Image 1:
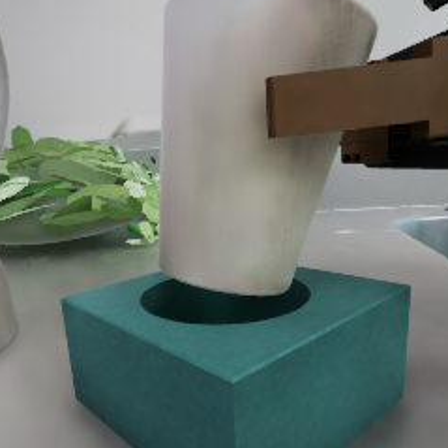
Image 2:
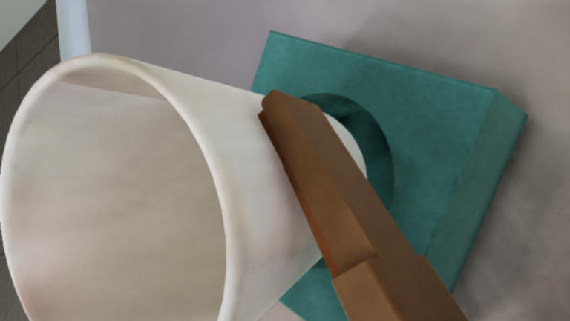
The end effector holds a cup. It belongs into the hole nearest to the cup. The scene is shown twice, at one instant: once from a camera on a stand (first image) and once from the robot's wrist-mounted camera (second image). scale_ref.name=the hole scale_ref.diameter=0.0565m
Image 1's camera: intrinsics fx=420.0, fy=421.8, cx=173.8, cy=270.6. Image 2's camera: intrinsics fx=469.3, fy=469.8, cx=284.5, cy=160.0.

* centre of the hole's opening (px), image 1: (223, 292)
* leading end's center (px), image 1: (222, 275)
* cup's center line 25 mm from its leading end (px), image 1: (235, 200)
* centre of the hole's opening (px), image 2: (312, 179)
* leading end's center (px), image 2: (301, 178)
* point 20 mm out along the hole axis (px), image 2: (273, 175)
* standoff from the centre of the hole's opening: 6 mm
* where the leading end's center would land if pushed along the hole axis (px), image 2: (312, 179)
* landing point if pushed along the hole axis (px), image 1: (223, 292)
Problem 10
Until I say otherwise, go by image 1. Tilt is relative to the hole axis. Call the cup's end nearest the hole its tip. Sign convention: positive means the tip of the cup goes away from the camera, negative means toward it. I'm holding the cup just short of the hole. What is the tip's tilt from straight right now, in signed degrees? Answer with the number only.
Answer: -3
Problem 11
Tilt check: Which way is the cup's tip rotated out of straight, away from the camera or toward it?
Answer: The tip is rotated 3° toward the camera.
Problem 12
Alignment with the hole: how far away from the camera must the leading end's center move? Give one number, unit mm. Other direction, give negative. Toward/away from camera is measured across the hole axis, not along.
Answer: 0
